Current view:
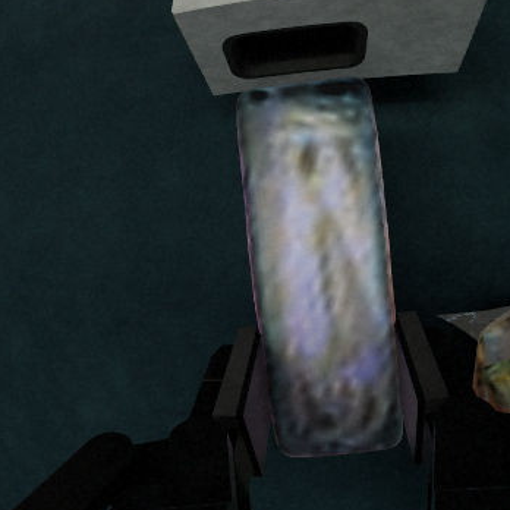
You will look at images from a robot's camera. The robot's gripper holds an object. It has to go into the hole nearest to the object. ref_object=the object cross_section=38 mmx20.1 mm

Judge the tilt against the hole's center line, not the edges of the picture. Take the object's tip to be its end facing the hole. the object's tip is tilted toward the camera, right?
yes

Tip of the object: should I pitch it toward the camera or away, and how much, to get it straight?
Away, 10°

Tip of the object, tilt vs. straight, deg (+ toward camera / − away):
10°
